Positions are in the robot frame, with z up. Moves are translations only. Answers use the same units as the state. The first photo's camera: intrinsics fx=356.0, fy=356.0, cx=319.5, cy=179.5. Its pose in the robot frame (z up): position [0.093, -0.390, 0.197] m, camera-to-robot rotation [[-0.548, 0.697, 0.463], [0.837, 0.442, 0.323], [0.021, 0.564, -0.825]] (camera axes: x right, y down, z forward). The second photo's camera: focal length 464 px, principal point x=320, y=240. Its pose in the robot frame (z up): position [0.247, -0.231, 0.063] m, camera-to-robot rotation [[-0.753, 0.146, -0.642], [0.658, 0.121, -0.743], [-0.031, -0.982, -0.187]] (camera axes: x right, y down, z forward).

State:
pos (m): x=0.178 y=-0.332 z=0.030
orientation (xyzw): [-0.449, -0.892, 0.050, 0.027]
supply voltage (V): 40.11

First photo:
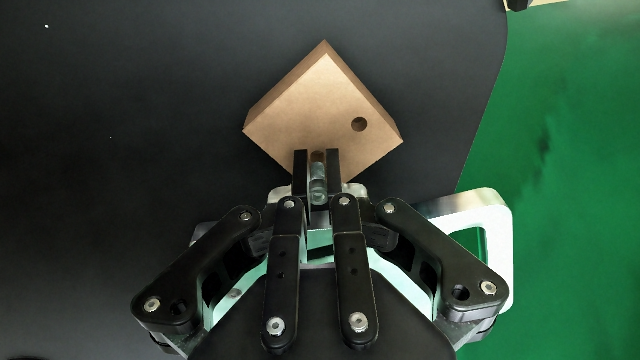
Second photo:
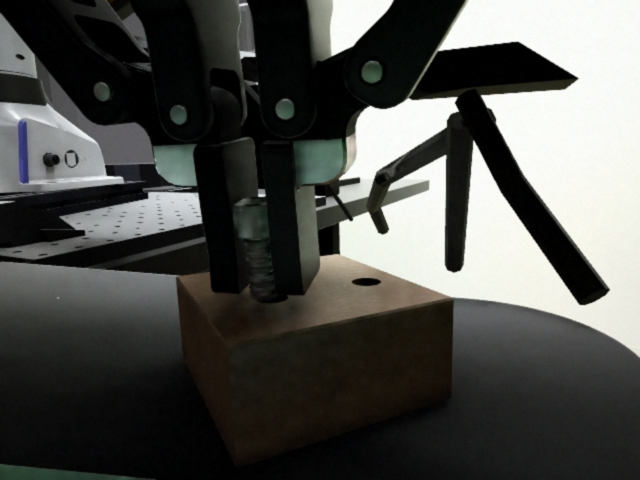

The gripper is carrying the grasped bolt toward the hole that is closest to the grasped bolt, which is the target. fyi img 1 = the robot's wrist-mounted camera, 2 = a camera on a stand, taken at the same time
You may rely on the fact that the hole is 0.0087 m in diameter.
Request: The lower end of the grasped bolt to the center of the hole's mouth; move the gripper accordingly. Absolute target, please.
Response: x=0.174 y=-0.335 z=0.027

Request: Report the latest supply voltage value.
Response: 40.11 V

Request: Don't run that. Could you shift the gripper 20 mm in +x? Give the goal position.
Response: x=0.198 y=-0.332 z=0.030
